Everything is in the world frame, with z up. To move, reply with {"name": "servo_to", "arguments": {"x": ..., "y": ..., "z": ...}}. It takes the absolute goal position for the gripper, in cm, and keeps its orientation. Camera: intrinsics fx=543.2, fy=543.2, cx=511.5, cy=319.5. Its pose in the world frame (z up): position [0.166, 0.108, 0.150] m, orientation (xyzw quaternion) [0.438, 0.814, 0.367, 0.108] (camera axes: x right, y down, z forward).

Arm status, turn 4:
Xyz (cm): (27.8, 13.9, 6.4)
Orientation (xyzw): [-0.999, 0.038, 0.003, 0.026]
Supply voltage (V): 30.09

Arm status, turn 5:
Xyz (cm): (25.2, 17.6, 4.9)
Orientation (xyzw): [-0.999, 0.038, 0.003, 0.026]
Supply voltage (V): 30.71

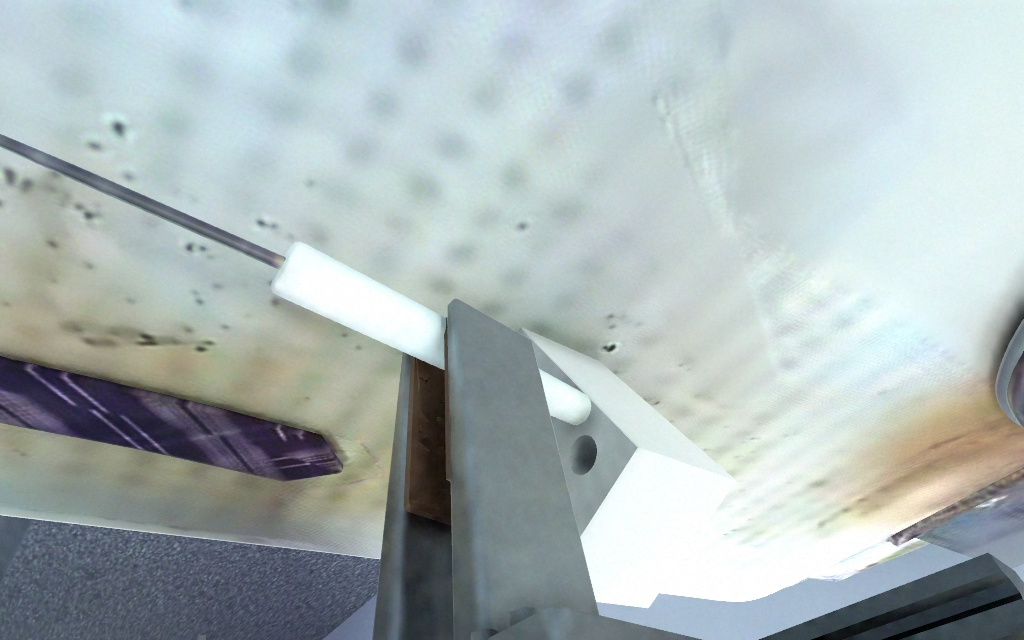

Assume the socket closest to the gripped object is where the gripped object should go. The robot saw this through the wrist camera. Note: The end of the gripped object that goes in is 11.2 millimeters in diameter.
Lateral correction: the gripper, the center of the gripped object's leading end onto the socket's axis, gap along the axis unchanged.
{"name": "servo_to", "arguments": {"x": 25.7, "y": 17.6, "z": 6.2}}
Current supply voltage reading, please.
30.71 V
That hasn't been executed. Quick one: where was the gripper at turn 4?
(27.8, 13.9, 6.4)
